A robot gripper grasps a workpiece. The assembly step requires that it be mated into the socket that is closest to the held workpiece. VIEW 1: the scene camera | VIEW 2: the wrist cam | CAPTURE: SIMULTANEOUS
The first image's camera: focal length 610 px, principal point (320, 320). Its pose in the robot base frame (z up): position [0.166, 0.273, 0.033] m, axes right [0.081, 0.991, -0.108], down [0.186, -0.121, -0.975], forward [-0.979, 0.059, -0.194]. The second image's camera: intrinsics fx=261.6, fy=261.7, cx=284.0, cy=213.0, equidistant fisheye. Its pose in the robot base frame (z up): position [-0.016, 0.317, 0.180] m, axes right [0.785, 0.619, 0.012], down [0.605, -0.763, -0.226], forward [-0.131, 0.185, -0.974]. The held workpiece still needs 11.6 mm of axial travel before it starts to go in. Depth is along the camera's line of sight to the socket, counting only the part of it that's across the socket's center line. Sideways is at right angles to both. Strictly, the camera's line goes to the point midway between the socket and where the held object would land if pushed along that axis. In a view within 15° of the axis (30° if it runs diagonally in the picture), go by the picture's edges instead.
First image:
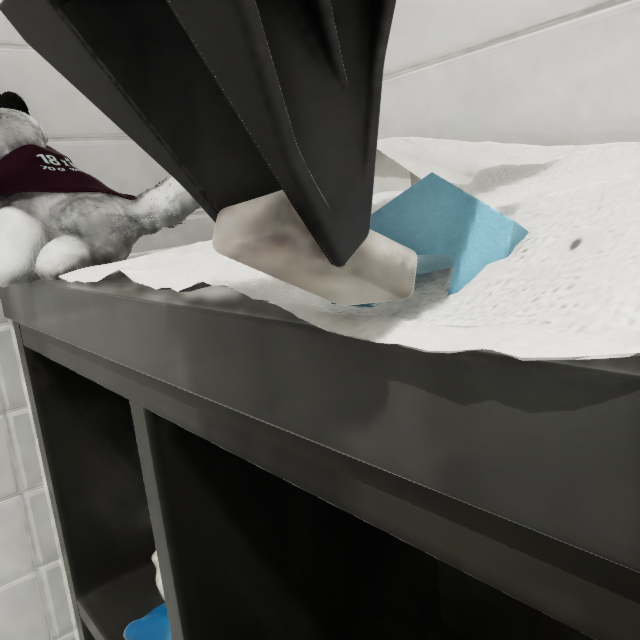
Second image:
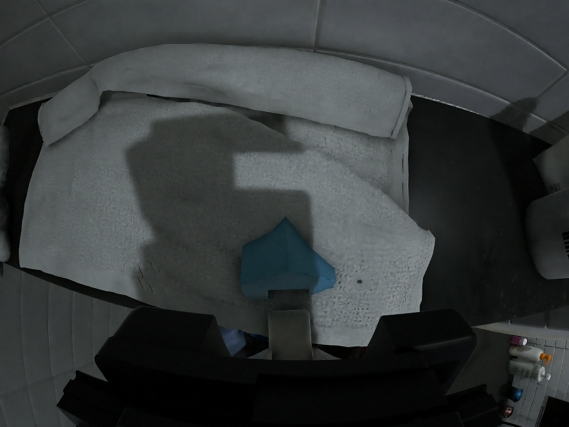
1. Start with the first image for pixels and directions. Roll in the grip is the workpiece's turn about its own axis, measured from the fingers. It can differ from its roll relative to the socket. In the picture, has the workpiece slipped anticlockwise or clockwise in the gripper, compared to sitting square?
anticlockwise
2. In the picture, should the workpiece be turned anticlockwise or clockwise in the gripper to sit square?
clockwise
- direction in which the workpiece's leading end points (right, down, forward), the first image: [0.68, 0.24, 0.69]
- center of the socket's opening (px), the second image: (288, 294)
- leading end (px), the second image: (289, 312)
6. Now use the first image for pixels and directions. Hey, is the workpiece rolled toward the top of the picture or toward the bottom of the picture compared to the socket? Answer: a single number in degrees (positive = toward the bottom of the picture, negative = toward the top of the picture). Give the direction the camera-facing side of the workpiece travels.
-7
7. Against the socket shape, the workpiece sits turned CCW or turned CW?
CCW
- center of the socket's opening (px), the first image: (408, 281)
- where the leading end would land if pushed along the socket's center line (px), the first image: (406, 292)
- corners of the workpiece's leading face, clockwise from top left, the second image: (268, 310), (307, 307), (308, 313), (272, 316)
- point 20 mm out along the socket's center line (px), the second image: (289, 323)
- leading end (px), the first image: (381, 280)
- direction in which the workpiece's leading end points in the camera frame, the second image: [-0.03, -0.77, 0.63]
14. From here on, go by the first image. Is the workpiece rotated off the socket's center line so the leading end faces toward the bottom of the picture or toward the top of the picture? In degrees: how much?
0°
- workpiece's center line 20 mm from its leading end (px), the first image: (332, 257)
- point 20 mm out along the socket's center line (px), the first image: (364, 259)
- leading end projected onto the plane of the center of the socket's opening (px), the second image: (288, 295)
